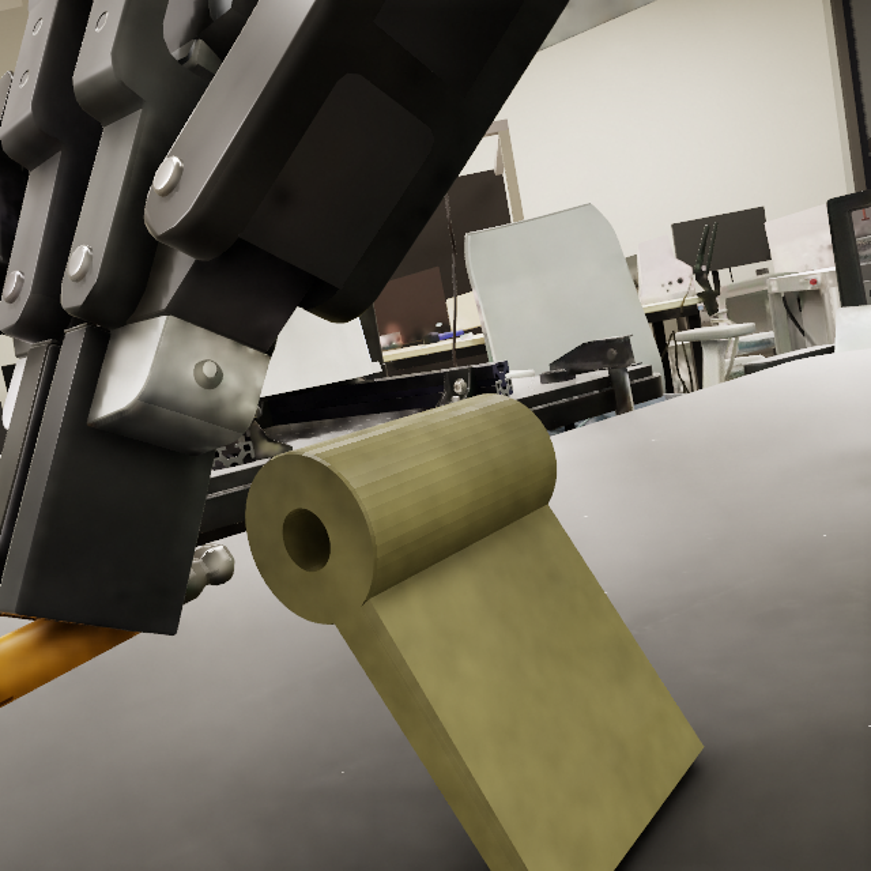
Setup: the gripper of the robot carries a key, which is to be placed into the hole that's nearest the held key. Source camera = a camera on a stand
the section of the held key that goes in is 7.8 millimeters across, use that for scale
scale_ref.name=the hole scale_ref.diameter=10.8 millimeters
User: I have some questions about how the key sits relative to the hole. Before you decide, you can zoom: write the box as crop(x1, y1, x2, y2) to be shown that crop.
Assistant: crop(160, 420, 370, 630)
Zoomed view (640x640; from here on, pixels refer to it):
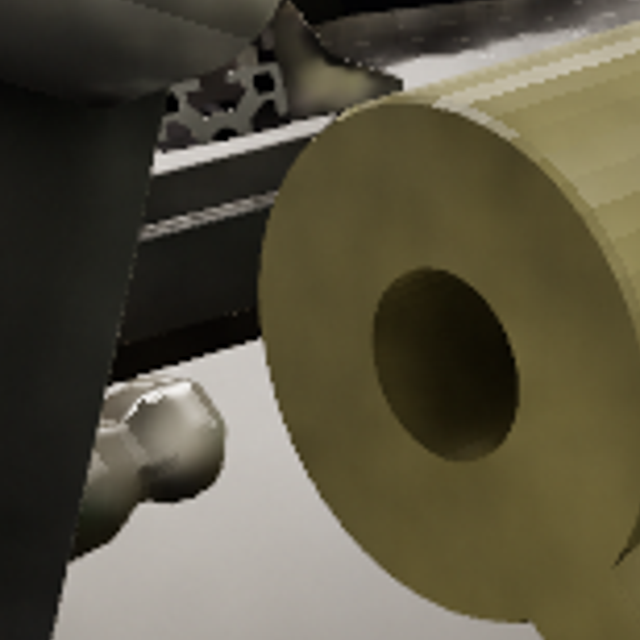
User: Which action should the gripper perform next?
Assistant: Tilt the key's rear end 4° up in the image and 6° toward the camera, pivoting on its leading end. Move the key 2 mm down in the image. Then slide it straight in.
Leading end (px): [198, 421]
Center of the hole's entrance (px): [443, 365]
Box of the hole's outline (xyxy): [372, 267, 518, 462]
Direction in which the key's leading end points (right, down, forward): [0.63, -0.30, 0.72]
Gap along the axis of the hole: 16 mm
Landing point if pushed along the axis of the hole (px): [430, 329]
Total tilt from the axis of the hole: 7°
